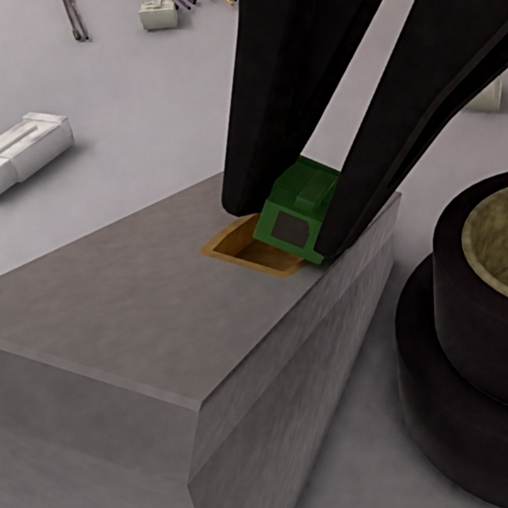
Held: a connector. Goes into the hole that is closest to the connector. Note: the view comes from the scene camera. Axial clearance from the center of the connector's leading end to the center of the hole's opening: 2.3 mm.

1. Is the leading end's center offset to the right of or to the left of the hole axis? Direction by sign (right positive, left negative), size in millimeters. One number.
4.4

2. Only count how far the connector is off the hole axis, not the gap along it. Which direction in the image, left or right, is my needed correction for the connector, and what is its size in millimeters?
Left, 4.4 mm

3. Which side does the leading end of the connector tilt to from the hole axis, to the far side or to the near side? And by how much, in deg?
5 degrees to the far side

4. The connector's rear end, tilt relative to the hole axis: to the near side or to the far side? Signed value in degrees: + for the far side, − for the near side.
-5

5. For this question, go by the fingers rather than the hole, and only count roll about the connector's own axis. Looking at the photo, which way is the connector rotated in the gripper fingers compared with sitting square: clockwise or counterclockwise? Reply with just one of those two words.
counterclockwise

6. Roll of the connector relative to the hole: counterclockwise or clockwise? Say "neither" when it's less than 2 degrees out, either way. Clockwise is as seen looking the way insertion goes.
Counterclockwise

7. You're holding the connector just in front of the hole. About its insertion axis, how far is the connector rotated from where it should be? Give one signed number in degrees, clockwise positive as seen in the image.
-7°

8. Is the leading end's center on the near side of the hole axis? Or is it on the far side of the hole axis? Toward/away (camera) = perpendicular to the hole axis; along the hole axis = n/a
Far side

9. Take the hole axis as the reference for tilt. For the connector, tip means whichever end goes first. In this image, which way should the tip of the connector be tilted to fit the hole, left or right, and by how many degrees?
Right, 9 degrees

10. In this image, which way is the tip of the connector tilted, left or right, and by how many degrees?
Left, 9 degrees

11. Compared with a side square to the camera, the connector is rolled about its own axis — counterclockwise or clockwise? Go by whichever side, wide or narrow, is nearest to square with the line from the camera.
Clockwise
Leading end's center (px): (302, 230)
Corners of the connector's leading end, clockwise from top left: (283, 196), (350, 223), (323, 270), (245, 238)
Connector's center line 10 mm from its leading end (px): (320, 182)
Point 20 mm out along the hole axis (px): (293, 134)
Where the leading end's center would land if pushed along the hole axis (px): (299, 242)
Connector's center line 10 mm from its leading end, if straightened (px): (311, 179)
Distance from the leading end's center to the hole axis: 4.5 mm
